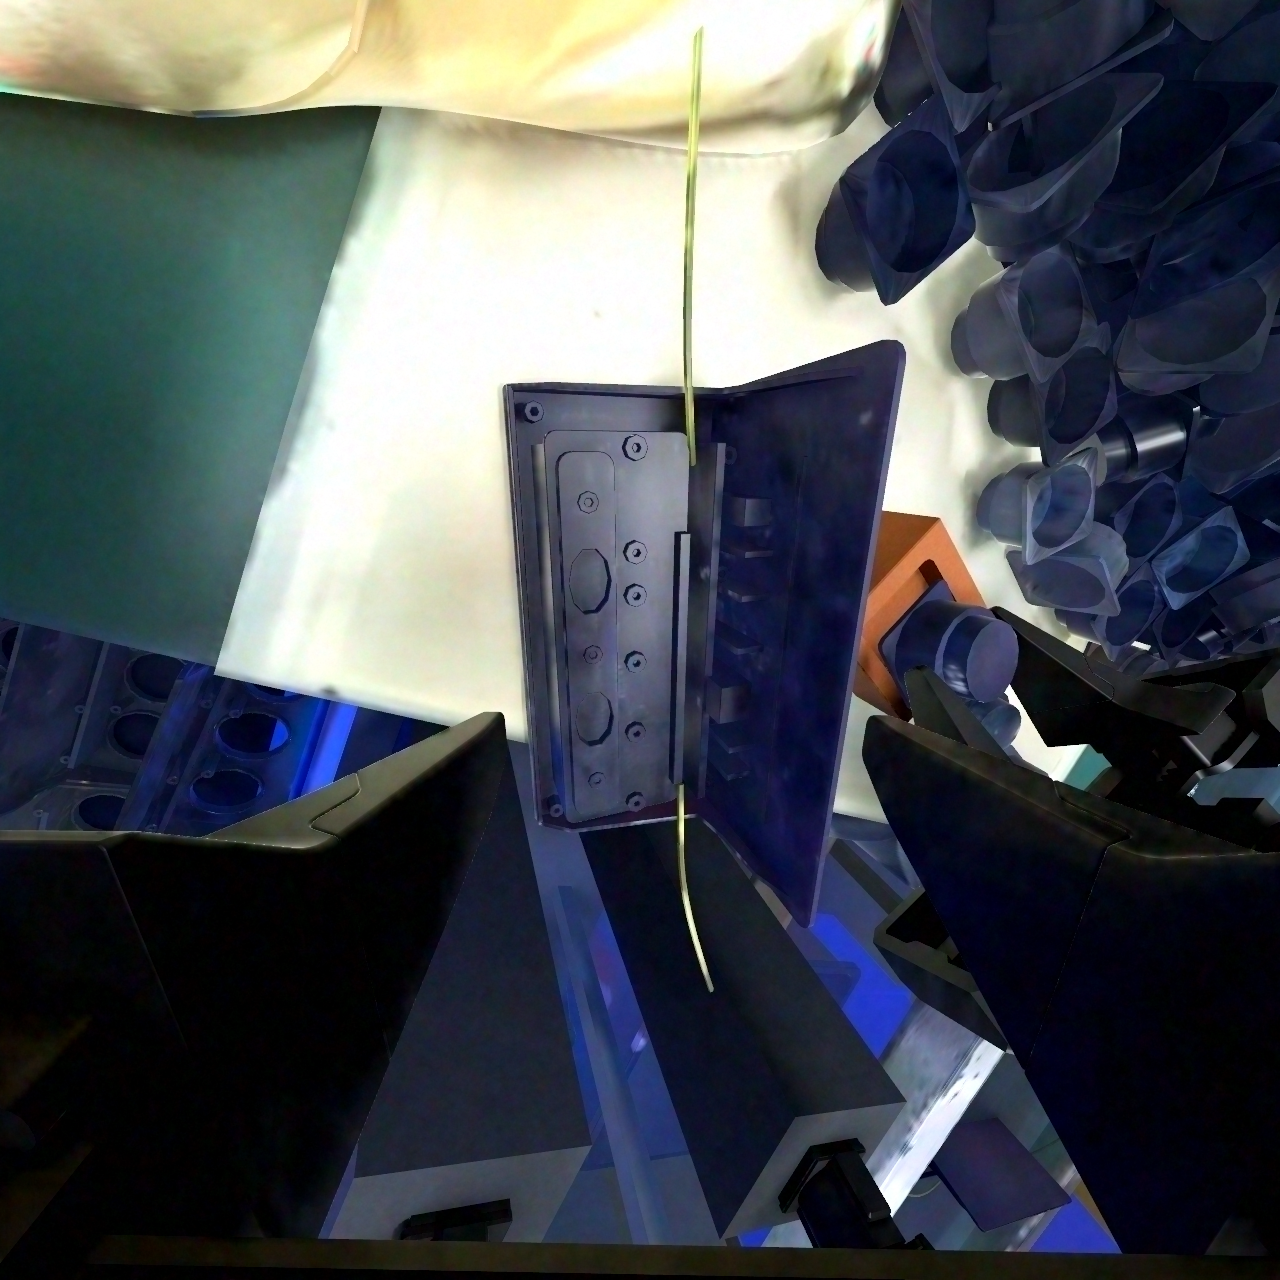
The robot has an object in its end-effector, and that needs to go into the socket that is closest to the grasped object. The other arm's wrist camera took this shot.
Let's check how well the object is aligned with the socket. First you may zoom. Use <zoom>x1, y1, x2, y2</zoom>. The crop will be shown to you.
<zoom>780, 470, 1080, 770</zoom>
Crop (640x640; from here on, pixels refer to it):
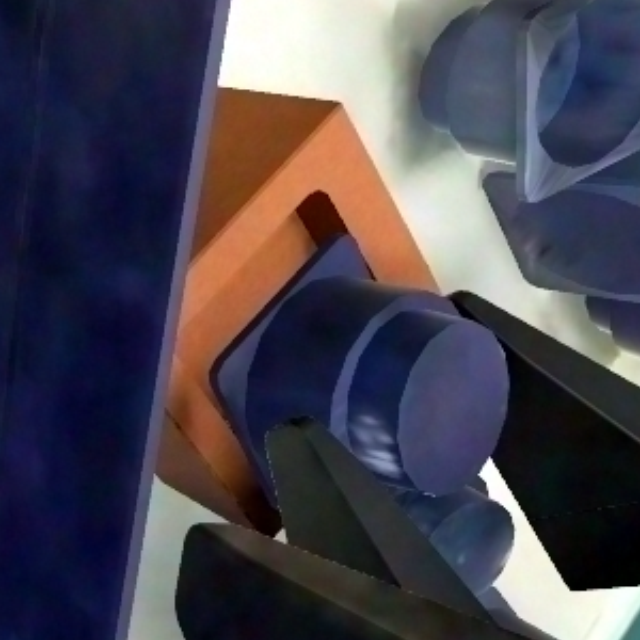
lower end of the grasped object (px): [307, 374]
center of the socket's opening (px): [288, 331]
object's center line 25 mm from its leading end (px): [432, 404]
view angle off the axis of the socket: 51°
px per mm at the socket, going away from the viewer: 3.4
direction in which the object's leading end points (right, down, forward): [-0.42, -0.21, 0.88]
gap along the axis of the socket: 6.0 mm
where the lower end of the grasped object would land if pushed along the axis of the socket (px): [284, 365]

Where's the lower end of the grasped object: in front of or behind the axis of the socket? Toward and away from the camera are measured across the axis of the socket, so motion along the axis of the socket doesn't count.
behind

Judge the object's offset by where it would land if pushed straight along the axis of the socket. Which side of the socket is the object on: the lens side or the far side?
the far side

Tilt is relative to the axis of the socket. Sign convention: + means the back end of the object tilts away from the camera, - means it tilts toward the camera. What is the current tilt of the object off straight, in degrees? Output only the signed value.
+3

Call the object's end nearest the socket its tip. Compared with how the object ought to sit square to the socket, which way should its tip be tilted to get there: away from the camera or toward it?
Away from the camera

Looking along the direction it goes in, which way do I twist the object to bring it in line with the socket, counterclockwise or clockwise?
Twist it 8° counterclockwise.

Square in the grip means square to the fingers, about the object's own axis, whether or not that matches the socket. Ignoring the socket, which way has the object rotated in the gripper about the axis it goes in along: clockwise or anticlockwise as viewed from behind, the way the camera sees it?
anticlockwise

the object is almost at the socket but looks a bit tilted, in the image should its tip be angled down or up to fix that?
its tip should be angled up.

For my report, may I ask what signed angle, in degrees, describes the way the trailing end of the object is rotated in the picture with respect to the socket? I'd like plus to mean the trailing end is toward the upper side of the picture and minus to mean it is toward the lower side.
+8°
